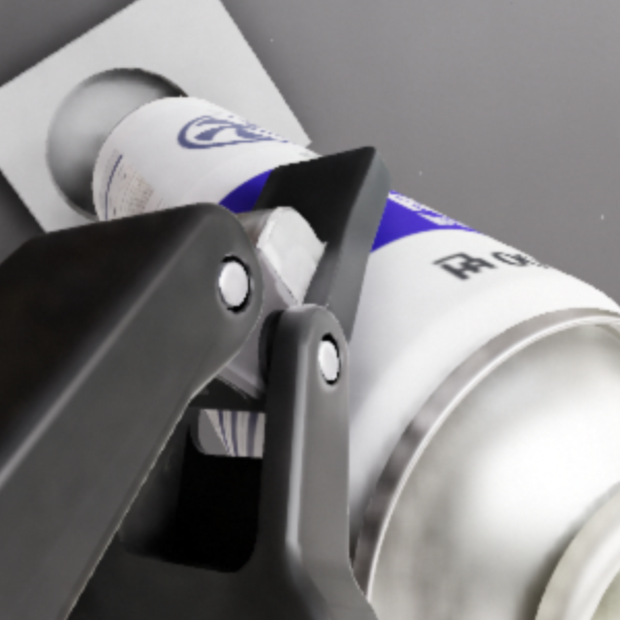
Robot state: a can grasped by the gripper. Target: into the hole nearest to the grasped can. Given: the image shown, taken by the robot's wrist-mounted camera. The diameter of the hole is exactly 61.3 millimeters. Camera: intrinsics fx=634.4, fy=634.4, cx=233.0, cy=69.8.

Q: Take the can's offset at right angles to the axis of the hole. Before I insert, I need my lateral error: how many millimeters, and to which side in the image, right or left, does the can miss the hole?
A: 15.1 mm, right
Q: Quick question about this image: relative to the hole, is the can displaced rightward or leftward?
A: It's displaced rightward.
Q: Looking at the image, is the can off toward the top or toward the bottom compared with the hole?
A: It's off toward the bottom of the image.
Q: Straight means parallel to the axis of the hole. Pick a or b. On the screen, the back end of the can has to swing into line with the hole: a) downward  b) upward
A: b
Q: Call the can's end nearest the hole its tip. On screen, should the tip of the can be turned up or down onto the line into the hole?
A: down
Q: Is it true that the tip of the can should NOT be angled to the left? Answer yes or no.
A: yes
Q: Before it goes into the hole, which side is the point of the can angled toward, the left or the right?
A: It's angled toward the left.
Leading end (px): (172, 174)
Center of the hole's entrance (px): (127, 147)
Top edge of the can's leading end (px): (175, 96)
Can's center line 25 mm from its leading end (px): (193, 195)
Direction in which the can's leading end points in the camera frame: [-0.38, -0.12, 0.92]
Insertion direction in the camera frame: [-0.25, 0.02, 0.97]
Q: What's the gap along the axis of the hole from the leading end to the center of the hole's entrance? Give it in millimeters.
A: Unclear from nearly end-on: roughly 0 to 22 mm. A look from the side would help.
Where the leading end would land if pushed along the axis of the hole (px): (166, 169)
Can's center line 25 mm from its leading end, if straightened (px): (183, 185)
